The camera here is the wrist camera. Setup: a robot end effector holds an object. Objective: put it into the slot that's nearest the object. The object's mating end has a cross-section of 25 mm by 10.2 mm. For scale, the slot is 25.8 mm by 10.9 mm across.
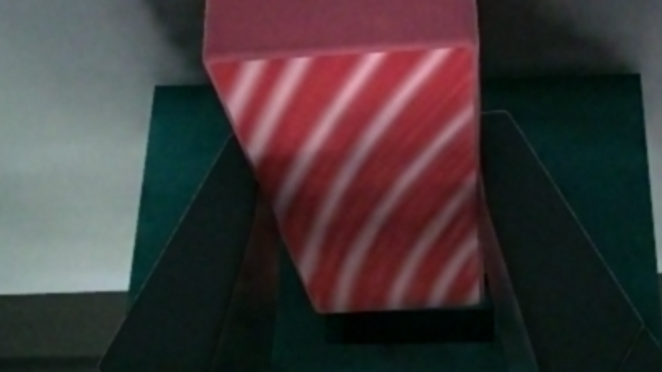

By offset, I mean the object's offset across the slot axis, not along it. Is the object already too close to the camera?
No

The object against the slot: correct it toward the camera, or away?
toward the camera
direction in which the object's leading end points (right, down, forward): [0.05, 0.47, 0.88]
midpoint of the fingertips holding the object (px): (386, 133)
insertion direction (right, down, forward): [0.07, 0.45, 0.89]

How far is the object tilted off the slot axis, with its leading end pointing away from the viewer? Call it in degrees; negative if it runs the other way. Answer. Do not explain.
-1

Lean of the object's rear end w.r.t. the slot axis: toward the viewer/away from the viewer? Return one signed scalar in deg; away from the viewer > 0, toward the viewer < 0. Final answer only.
1
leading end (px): (398, 277)
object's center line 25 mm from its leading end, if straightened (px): (381, 217)

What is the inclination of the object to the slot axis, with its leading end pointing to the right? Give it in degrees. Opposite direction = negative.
-1

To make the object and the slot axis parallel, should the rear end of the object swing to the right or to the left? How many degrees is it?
left, 1 degree
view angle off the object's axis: 20 degrees

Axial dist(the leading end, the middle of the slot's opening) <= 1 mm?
no
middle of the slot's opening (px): (409, 308)
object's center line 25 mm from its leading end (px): (384, 213)

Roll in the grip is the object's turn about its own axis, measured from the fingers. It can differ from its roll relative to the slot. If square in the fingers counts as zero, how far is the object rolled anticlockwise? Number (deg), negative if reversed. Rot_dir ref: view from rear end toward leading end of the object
-1
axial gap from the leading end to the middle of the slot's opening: 6 mm
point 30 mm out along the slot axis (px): (391, 241)
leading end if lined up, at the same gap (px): (406, 297)
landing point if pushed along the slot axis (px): (401, 289)

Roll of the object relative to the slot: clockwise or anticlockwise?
anticlockwise

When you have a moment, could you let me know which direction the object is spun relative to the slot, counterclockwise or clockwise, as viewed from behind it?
Counterclockwise
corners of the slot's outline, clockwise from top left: (327, 275), (493, 272), (495, 342), (324, 344)
